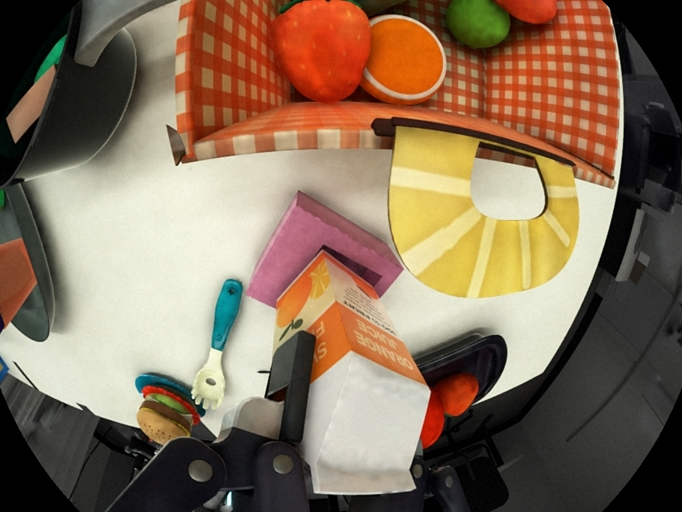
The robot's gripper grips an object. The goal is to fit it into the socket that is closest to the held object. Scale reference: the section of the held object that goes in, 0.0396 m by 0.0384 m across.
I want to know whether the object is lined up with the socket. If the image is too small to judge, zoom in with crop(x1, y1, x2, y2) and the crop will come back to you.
crop(170, 142, 540, 512)
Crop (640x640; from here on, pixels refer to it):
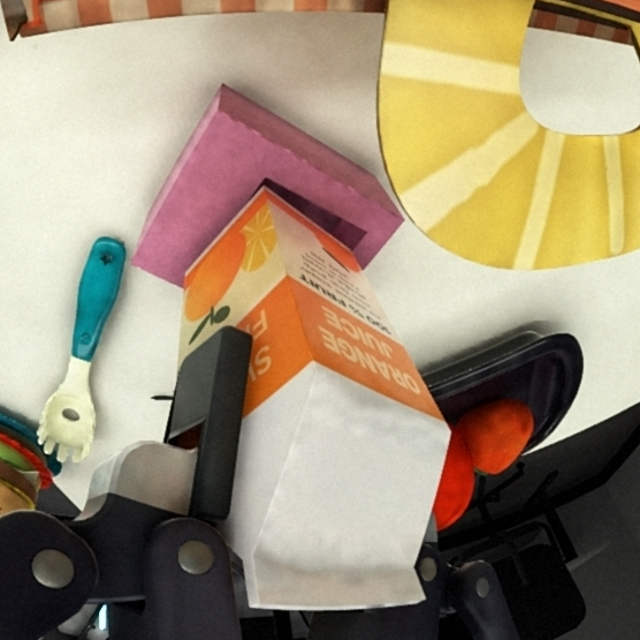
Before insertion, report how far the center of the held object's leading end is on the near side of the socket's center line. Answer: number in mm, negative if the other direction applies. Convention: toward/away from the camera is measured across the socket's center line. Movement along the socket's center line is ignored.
0
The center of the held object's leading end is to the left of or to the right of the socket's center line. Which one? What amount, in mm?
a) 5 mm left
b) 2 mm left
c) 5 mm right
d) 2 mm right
a
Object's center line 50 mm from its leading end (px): (295, 371)
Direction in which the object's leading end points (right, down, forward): [-0.17, -0.38, 0.91]
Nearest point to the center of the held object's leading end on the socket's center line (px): (283, 258)
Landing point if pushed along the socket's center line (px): (267, 256)
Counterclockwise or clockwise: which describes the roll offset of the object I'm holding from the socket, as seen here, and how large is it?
Clockwise, 9°.
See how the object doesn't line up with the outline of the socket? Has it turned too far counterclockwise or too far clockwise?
clockwise
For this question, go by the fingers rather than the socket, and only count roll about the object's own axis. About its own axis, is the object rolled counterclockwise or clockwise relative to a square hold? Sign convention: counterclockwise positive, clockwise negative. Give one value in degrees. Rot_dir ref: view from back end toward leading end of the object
-6
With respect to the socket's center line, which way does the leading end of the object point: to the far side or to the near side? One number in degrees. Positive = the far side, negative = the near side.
+4
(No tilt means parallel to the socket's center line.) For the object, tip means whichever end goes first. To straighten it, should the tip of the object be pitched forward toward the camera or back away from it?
The tip should be pitched forward toward the camera.
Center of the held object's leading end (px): (268, 261)
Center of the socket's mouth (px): (283, 253)
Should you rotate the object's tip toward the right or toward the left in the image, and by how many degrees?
Toward the right, 3°
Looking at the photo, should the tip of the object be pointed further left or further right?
It should be pointed further right.
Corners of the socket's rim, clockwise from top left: (264, 174), (367, 232), (298, 316), (199, 272)
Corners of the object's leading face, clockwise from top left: (262, 182), (350, 249), (274, 326), (185, 272)
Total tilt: 5°
